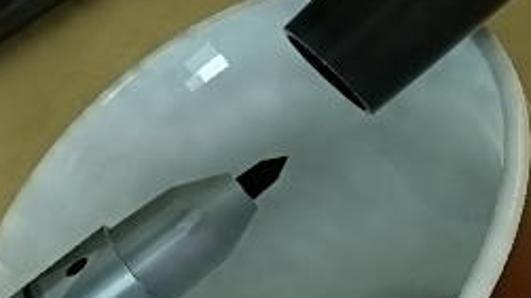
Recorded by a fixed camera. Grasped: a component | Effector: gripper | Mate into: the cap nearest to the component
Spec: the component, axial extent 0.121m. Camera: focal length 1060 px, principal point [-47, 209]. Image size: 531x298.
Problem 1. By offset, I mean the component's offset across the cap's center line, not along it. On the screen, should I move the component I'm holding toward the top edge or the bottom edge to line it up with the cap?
top

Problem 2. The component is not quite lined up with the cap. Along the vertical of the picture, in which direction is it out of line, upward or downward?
Downward

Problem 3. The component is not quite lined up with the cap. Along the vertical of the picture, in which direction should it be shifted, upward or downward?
Upward

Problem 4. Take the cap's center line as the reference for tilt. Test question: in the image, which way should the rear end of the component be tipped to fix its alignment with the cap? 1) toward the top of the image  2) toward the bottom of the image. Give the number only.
2

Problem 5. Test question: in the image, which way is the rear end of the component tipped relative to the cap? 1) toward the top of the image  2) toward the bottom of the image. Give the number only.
1
